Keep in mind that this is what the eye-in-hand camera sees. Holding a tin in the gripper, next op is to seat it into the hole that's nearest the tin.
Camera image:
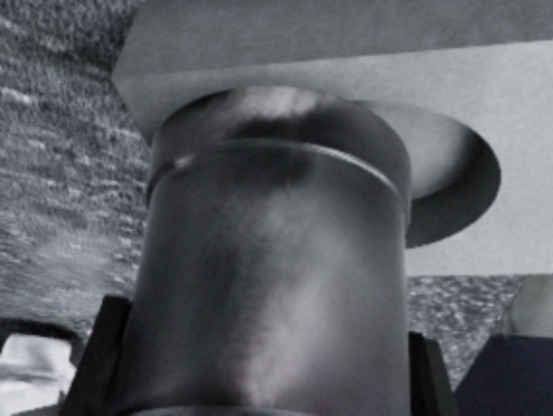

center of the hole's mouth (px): (362, 188)
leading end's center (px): (280, 170)
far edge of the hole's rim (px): (354, 252)
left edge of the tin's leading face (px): (153, 165)
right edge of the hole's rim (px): (497, 193)
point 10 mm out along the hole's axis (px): (363, 218)
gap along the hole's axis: 0.3 mm
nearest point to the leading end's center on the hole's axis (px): (362, 188)
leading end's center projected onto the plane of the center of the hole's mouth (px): (280, 170)
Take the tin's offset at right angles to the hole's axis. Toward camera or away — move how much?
7.5 mm away from the camera.
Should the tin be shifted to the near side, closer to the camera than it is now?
No
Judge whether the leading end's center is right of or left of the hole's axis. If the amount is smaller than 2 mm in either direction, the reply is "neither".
left
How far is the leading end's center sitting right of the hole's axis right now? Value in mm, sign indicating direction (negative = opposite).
-24.3
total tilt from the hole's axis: 0°
